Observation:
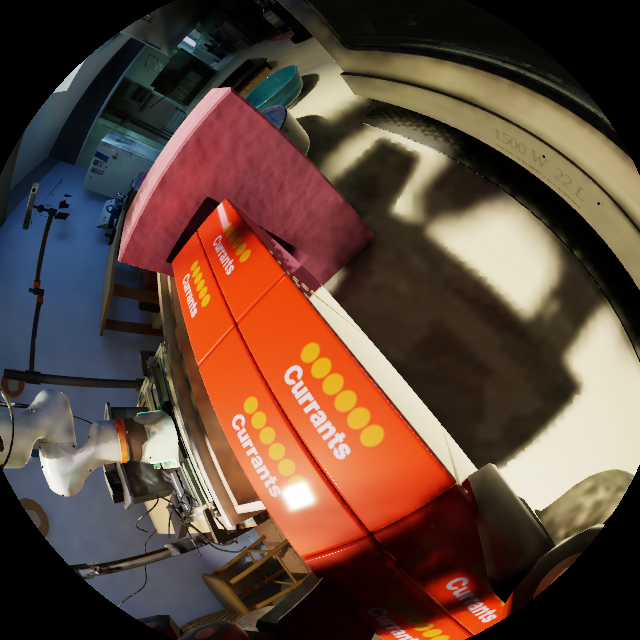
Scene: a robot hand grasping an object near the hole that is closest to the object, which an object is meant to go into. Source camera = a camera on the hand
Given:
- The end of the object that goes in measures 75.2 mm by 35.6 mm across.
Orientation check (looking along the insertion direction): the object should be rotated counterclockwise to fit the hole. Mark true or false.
True
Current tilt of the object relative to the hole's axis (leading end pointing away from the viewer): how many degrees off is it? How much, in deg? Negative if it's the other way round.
4
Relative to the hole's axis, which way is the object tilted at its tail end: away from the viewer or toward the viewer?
toward
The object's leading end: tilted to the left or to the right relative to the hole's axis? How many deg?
4° left
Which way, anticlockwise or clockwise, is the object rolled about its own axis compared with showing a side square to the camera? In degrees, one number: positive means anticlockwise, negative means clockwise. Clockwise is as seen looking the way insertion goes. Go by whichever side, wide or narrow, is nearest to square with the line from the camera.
17
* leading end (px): x=253, y=268
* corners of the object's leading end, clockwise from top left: x=225, y=196, x=313, y=275, x=272, y=315, x=170, y=262
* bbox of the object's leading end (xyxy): [170, 196, 313, 315]
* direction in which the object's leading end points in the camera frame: [-0.54, -0.68, 0.49]
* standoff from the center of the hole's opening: 11.3 mm
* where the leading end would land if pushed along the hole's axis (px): x=246, y=255
